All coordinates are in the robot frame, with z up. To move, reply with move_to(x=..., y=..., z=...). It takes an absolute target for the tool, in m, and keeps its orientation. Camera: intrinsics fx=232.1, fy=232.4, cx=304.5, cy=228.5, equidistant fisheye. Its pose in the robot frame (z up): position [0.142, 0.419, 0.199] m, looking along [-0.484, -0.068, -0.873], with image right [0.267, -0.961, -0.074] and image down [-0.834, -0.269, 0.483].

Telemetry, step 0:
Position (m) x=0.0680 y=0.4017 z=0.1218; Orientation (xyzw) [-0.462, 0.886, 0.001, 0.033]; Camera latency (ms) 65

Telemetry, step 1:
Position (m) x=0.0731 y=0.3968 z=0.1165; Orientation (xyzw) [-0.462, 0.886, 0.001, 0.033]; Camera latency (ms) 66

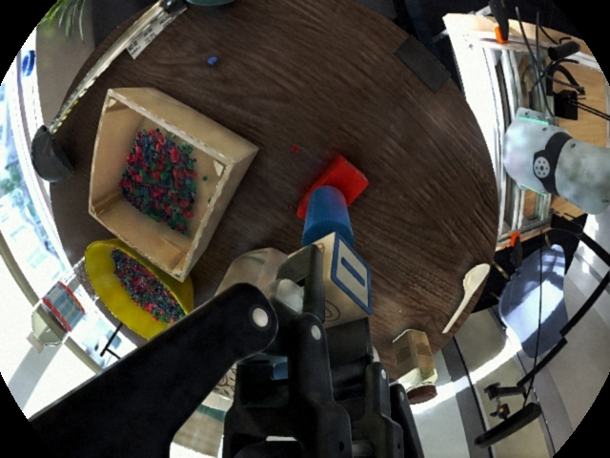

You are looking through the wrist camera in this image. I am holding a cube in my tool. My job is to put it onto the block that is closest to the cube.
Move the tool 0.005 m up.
move_to(x=0.0731, y=0.3968, z=0.1215)

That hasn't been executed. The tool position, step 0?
x=0.0680 y=0.4017 z=0.1218
